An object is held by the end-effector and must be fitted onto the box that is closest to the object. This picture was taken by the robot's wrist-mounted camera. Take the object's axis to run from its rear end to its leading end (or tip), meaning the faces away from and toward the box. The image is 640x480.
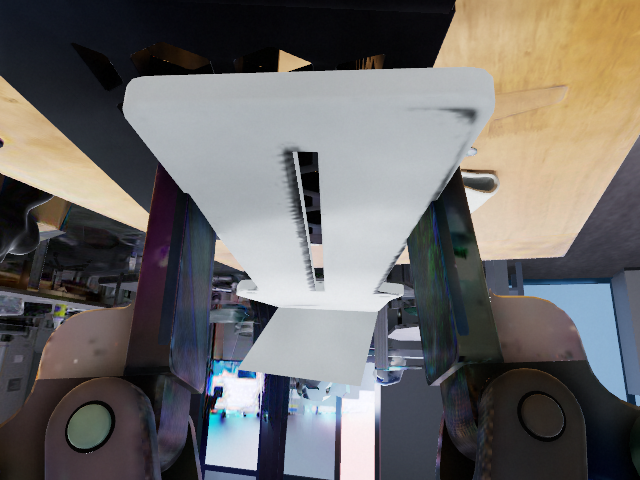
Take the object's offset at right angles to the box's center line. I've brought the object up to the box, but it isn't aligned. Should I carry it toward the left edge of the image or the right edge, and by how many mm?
The left edge, 24.7 mm
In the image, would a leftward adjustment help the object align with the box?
Yes
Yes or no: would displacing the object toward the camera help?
Yes
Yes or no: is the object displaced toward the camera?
No
